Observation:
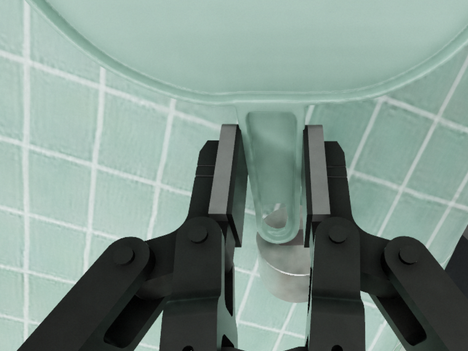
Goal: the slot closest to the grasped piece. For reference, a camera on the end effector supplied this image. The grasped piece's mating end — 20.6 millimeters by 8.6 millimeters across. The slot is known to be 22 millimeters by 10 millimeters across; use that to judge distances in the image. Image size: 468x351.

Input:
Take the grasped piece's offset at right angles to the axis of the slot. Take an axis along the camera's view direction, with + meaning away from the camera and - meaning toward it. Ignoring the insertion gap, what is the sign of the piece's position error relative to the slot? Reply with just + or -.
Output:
-

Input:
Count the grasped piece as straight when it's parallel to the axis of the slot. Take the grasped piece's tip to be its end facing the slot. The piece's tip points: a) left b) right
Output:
b

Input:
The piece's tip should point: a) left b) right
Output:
a

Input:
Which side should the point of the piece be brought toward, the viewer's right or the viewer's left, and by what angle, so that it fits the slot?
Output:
The viewer's left, 2°

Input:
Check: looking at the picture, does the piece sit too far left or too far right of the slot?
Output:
Too far left

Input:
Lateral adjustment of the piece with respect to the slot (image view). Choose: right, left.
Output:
Right
